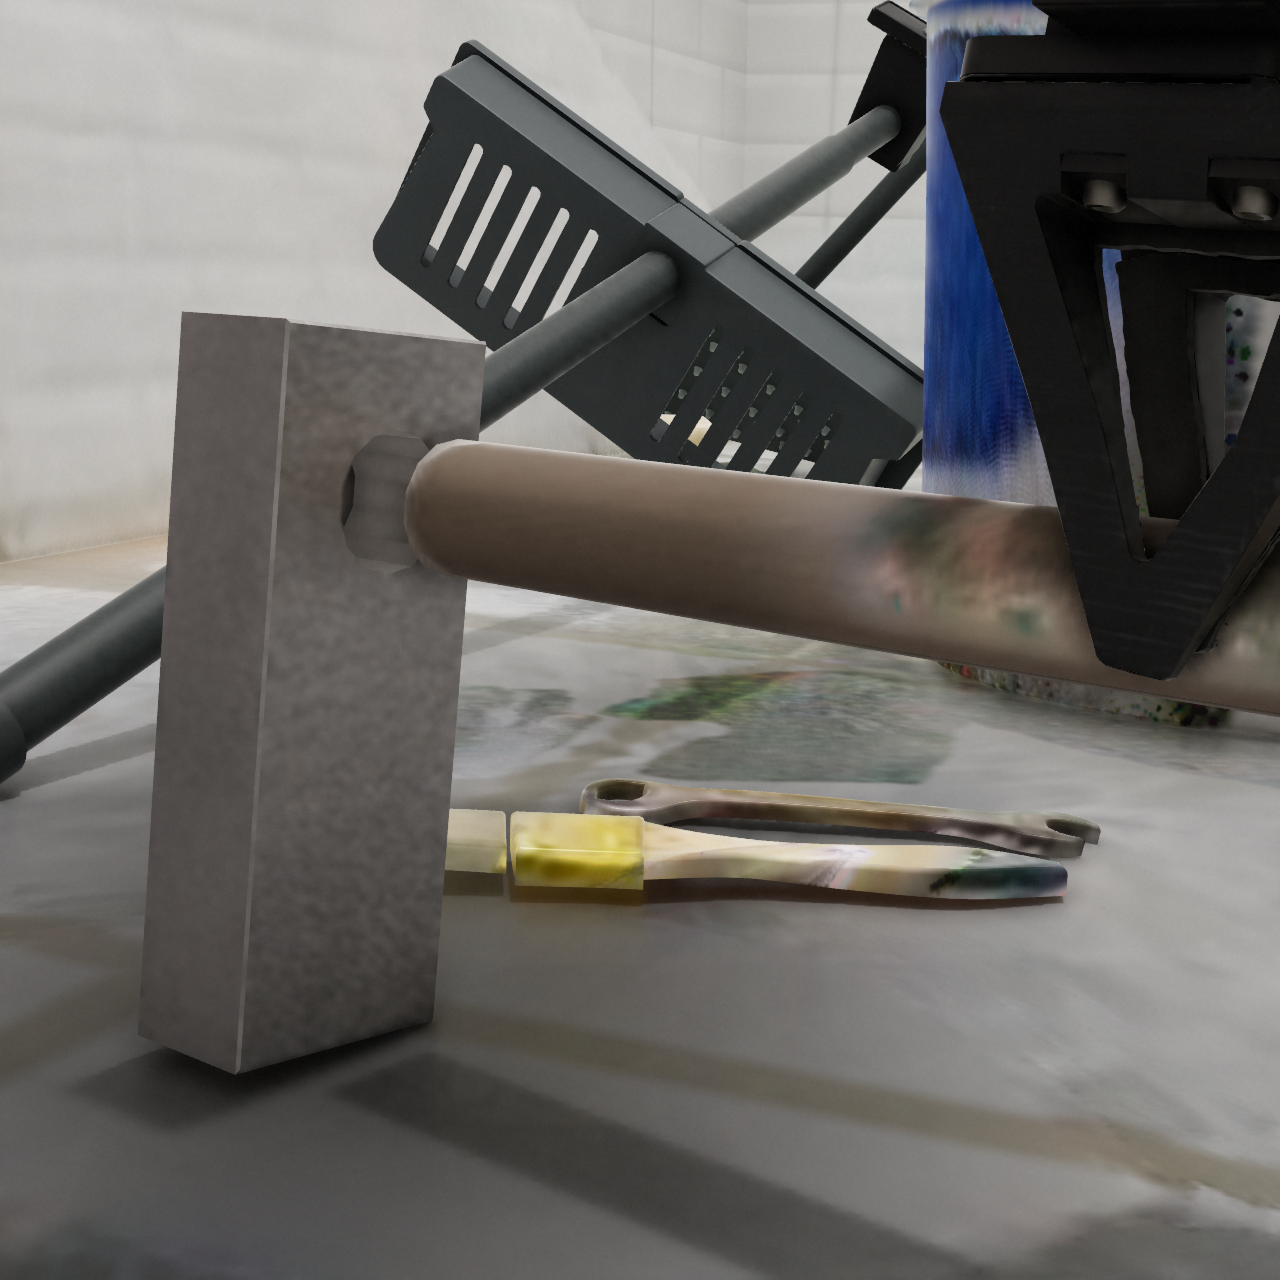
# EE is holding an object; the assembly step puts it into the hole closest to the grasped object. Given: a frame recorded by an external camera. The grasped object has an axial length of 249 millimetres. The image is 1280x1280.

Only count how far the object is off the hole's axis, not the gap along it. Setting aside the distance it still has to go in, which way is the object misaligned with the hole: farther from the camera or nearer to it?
Farther

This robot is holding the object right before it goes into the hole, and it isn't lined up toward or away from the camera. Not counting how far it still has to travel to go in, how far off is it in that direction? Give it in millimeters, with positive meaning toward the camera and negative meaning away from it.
-8.9 mm

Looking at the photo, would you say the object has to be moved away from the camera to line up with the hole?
No
